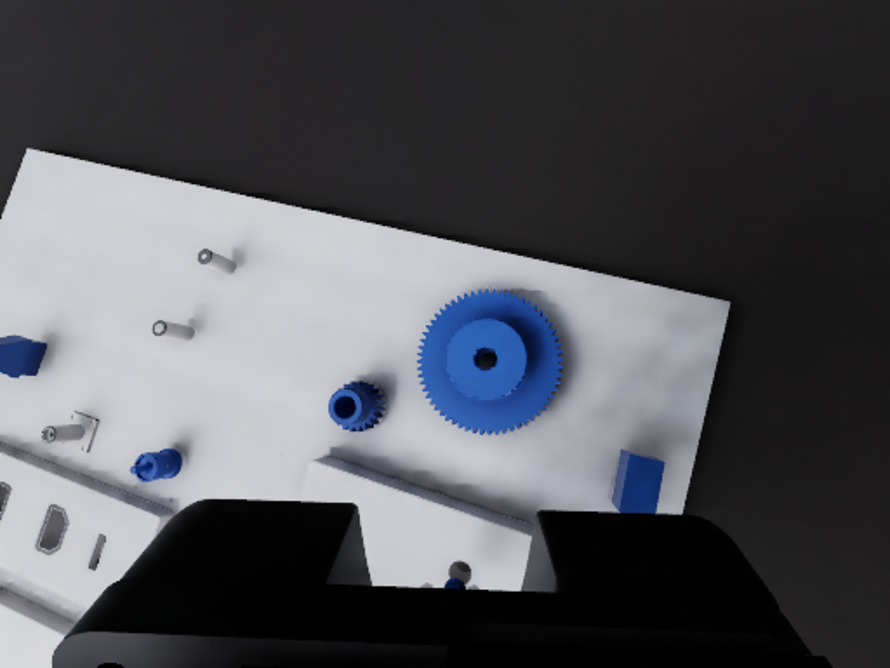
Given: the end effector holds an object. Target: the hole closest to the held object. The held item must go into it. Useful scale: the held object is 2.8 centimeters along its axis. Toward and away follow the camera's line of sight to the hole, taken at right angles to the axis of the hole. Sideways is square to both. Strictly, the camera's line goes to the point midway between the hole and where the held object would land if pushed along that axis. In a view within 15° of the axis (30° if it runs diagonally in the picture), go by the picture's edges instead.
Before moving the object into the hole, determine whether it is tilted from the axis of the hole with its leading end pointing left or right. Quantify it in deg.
Hard to tell from this view: somewhere between 43 deg left and 7 deg right. A closer look or another angle would help.
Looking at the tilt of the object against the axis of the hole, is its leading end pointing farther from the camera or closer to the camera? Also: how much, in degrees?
Can't tell exactly from this view: probably between 10 deg closer and 40 deg farther. I'd look again from closer, or from another side.
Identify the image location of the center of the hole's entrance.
[460, 573]
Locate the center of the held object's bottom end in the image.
[454, 589]
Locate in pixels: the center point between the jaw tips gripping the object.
[449, 596]
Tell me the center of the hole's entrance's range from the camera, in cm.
20.5 cm
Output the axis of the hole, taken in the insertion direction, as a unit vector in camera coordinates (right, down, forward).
[0.18, 0.14, 0.97]
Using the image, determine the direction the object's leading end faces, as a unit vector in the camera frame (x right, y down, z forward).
[0.08, 0.24, 0.97]
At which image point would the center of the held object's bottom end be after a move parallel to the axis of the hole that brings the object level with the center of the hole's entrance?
[461, 573]
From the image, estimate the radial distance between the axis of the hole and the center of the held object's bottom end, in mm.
0 mm
